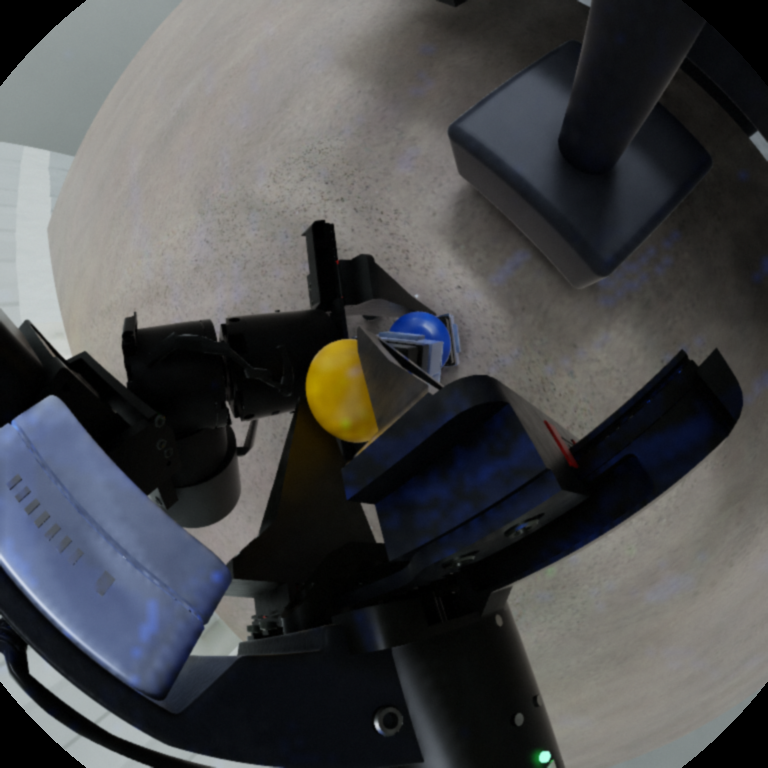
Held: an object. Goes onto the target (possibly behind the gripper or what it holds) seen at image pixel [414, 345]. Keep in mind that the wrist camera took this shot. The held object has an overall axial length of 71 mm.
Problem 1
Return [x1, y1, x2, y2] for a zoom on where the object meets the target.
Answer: [330, 310, 480, 460]
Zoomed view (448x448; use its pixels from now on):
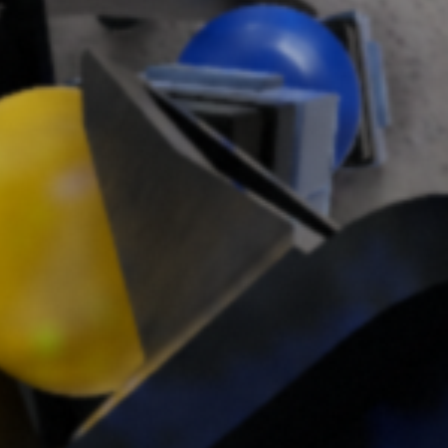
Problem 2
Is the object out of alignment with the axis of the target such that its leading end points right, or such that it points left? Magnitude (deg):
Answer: right, 7°
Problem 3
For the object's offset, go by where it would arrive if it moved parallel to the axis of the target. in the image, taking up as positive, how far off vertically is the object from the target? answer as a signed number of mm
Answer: -12.9 mm
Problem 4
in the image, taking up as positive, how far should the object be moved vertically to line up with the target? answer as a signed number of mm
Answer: +12.9 mm
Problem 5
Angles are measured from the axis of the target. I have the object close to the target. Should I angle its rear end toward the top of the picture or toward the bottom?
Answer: Top
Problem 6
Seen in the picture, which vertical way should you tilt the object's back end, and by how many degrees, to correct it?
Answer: Up, 2°
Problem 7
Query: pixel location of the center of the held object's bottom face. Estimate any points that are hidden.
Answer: (230, 179)
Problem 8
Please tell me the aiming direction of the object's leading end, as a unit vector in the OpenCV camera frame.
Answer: [0.43, -0.18, 0.89]
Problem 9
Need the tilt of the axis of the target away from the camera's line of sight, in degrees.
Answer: 13°
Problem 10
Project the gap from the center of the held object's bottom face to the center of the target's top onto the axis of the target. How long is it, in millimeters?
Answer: Hard to tell when looking along the axis: roughly 9 to 30 mm. A side view would help.
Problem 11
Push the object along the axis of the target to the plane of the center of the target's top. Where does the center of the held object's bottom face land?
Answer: (250, 170)
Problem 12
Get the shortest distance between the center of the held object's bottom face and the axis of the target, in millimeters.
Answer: 12.9 mm
